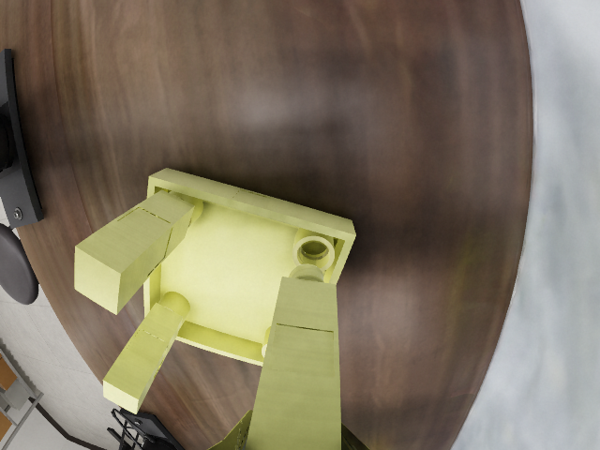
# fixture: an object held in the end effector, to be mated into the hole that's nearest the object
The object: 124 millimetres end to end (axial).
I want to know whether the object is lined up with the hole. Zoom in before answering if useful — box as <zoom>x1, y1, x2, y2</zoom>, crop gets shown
<zoom>200, 200, 380, 380</zoom>
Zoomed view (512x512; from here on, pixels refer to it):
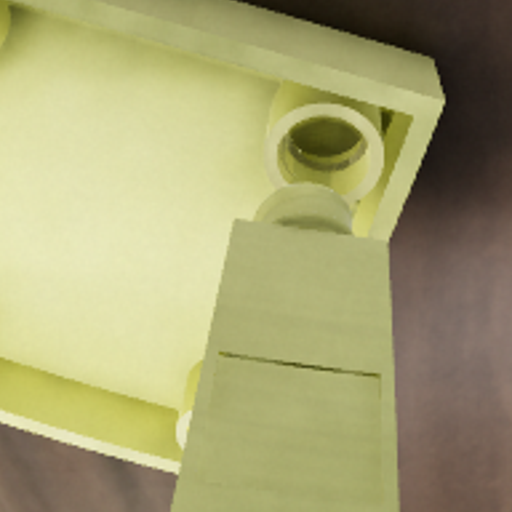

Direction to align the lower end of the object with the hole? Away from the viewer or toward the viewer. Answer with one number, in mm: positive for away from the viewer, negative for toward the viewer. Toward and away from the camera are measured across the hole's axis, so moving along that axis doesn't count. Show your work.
Leading end at (307, 218), hole at (323, 158)
Gap along the axis ≈ 35.2 mm
Pushed straight in, it lands at (311, 146)
Its miss has a component of 11.2 px toward the viewer
Scale that way ≈ 3.37 px/mm
Offset = 11.2 / 3.37 = 3.3 mm
Answer: +3.3

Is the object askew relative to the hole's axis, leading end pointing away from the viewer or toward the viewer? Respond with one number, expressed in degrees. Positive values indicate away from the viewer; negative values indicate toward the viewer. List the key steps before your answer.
Leading end at (307, 218)
50 mm back along its center line: (292, 375)
If it were straight, that would be at (297, 368)
The difference has a component of 7.2 px away from the viewer
At about 4.1 px/mm, that's 7.2 / 4.1 = 1.8 mm
Its rear end leans asin(1.8 / 50) = 2° that way, so its leading end points toward the viewer
Answer: -2
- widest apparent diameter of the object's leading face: 92 px
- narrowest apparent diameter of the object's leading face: 74 px
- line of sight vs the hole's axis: 28°
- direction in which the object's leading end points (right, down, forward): [0.07, -0.41, 0.91]
